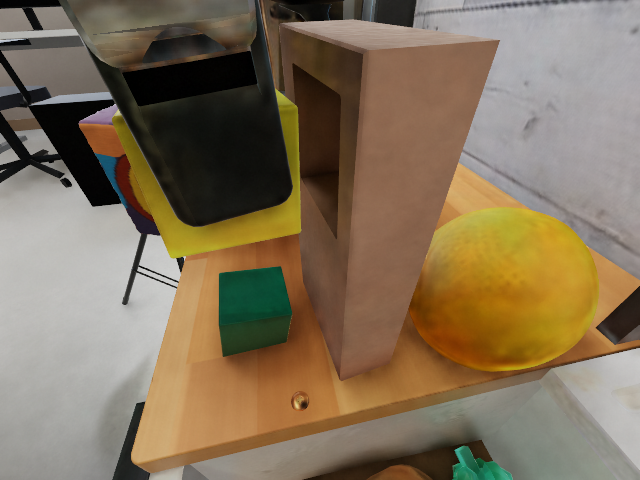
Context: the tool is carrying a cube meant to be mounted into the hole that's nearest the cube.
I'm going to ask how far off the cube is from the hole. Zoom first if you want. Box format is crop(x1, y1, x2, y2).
crop(210, 40, 500, 330)
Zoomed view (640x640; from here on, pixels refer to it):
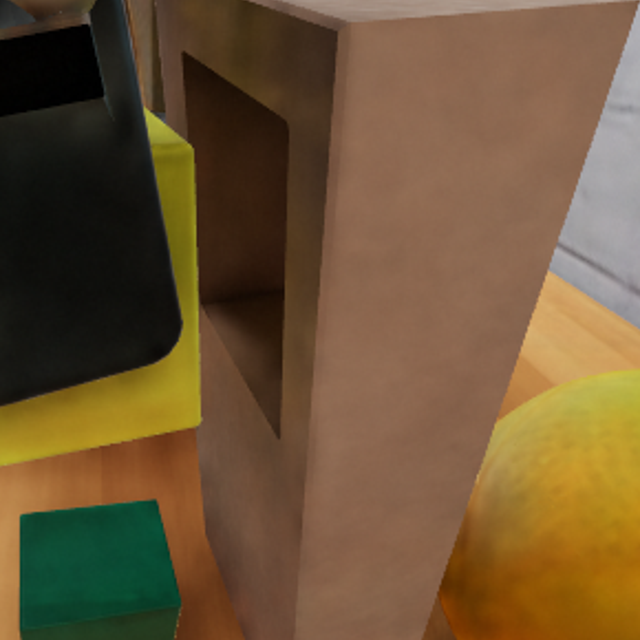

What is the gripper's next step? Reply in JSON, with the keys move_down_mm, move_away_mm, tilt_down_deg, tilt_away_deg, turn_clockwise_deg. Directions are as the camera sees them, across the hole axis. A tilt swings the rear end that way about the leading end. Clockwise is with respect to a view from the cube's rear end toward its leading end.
{"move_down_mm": 0.2, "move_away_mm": -0.2, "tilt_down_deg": 2, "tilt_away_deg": 3, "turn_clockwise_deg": 2}

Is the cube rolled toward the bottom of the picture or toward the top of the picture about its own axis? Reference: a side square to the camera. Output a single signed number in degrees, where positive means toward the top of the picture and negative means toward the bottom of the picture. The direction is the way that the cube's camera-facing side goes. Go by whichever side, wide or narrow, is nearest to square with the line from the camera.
-21.7

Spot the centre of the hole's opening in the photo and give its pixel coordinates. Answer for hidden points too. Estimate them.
(230, 243)

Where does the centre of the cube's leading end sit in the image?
(161, 252)

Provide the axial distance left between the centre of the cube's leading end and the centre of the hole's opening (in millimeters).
8

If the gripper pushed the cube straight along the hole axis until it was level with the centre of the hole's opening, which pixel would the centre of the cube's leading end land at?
(229, 241)
